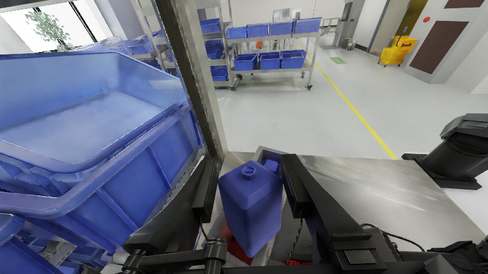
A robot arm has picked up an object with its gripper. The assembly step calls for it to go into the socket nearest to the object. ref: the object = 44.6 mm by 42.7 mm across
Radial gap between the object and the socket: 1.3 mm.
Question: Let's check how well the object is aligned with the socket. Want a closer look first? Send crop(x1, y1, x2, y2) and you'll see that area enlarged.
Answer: crop(180, 134, 320, 274)
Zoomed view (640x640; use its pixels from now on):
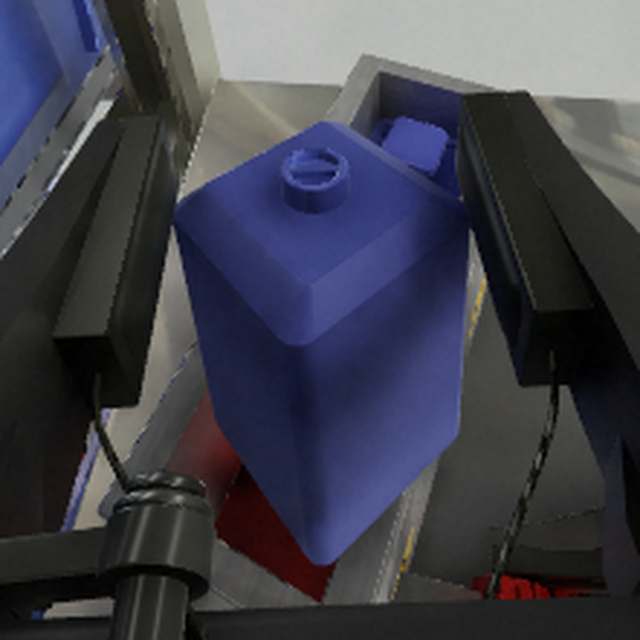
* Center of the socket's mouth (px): (278, 439)
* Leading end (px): (334, 421)
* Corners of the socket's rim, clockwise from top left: (246, 316), (396, 387), (320, 605), (149, 495)
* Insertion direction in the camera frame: [0.08, 0.77, 0.64]
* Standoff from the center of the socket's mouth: 10 mm
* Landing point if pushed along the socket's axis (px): (335, 435)
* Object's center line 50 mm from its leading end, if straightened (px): (323, 324)
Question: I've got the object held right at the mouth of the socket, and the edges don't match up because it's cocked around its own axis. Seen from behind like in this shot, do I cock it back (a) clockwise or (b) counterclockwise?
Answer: b
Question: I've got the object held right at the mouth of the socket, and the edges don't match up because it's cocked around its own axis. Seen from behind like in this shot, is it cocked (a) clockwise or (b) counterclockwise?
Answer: a
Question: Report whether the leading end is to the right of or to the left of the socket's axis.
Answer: Right
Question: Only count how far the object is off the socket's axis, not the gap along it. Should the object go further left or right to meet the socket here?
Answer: left
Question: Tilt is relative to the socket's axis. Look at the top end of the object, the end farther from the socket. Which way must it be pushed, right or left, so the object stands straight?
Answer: Left
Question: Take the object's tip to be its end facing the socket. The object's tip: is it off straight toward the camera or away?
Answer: Toward, by 13°.
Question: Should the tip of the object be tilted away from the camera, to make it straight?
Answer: Yes
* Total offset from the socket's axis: 15 mm
